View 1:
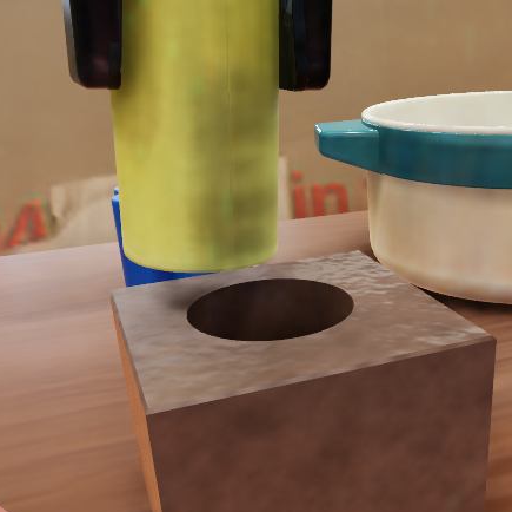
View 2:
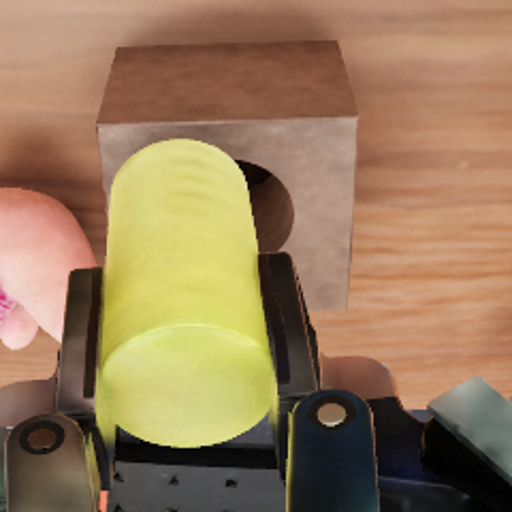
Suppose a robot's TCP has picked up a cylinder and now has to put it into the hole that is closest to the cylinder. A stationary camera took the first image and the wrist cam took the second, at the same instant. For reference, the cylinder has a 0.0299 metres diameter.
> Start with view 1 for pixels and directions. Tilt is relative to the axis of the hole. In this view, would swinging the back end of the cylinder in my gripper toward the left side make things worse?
No

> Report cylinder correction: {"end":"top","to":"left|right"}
{"end":"top","to":"left"}

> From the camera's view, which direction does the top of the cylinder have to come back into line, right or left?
Left

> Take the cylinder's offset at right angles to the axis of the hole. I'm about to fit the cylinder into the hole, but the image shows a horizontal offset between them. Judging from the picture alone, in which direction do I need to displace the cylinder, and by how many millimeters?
Right, 12 mm.

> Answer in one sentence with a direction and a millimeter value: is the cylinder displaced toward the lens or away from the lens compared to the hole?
It is displaced 10 mm away from the lens.
